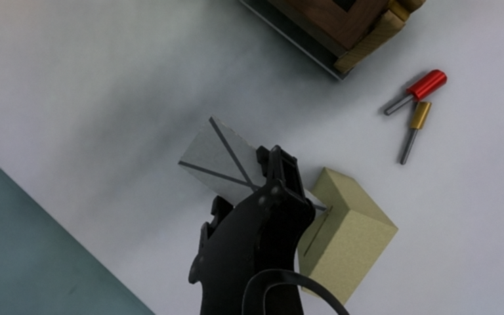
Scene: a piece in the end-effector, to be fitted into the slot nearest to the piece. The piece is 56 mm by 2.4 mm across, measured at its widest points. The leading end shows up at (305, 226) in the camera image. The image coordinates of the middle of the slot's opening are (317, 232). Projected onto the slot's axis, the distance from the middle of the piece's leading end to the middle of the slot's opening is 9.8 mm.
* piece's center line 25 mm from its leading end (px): (284, 210)
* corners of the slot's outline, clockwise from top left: (332, 204), (333, 206), (303, 257), (303, 254)
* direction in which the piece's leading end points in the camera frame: [0.78, 0.61, 0.12]
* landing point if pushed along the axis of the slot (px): (315, 230)
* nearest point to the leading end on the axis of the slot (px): (307, 227)
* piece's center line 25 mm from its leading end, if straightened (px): (280, 216)

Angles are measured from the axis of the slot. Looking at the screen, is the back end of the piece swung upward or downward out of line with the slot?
upward

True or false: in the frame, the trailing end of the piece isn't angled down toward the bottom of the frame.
True

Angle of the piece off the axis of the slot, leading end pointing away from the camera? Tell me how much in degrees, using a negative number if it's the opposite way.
11.9

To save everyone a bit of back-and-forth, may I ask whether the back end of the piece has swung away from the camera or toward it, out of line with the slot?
Toward

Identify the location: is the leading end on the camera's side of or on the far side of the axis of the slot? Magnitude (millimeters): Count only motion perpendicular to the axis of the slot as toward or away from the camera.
Can't tell exactly from this view: somewhere between 3.0 mm to the camera's side and 8.0 mm to the far side. I'd look again from closer, or from another side.

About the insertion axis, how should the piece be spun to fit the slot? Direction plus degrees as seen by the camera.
CCW 4.6°
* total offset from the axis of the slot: 4.9 mm
